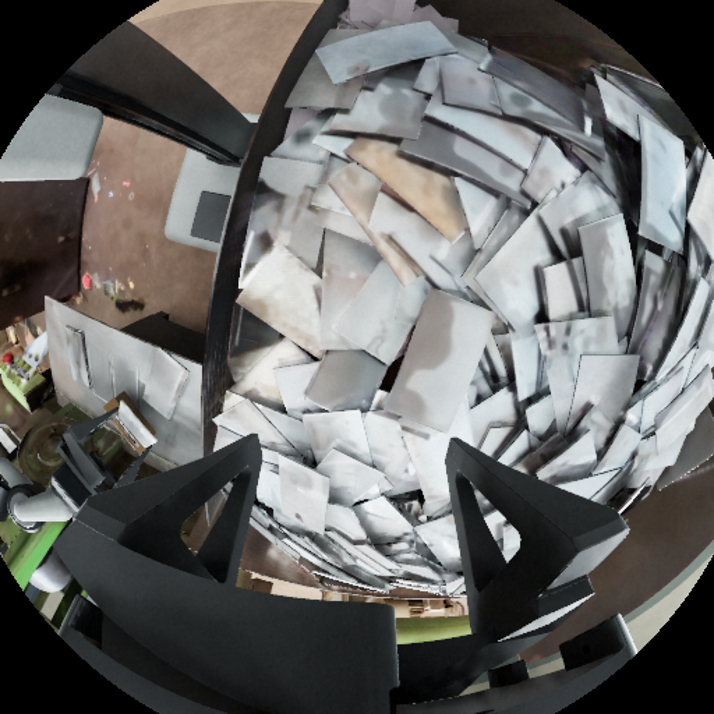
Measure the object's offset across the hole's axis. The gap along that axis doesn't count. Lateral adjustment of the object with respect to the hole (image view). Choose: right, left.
Left

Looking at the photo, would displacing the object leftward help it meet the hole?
Yes

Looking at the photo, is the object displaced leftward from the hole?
No

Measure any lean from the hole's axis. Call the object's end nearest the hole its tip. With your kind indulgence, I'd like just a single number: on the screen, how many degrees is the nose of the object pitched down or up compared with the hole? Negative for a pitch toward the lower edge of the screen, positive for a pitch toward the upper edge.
-7.1°

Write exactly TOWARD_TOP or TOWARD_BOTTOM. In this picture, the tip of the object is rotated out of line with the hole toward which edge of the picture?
TOWARD_BOTTOM
